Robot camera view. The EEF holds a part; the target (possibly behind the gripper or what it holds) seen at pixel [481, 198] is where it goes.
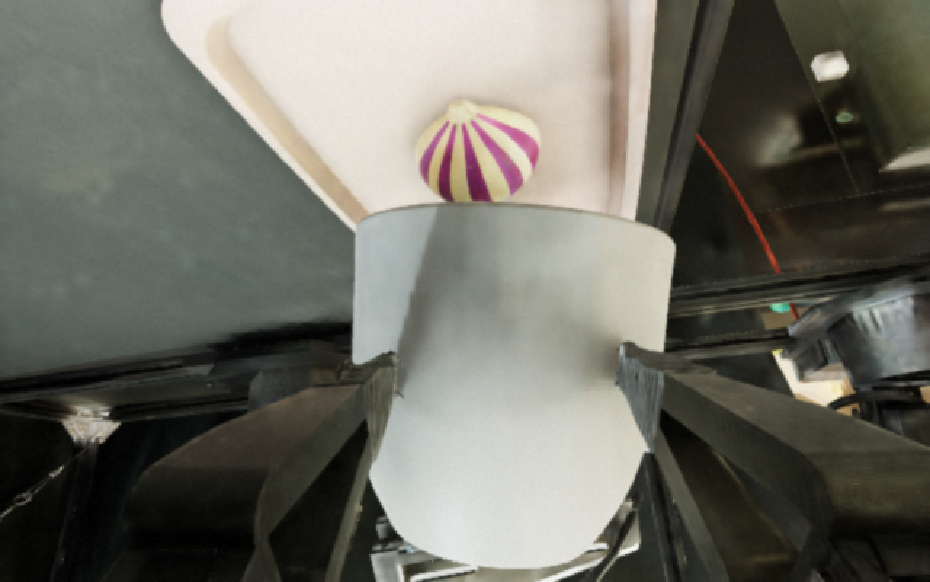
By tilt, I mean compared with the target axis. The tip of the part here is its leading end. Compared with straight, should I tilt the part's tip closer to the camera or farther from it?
Farther from the camera.
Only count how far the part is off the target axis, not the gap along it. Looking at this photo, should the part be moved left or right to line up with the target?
It should be moved left.
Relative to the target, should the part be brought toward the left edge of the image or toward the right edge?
It should be brought toward the left edge.
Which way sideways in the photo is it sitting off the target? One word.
right
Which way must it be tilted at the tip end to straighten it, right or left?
left
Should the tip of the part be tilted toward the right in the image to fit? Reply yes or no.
no
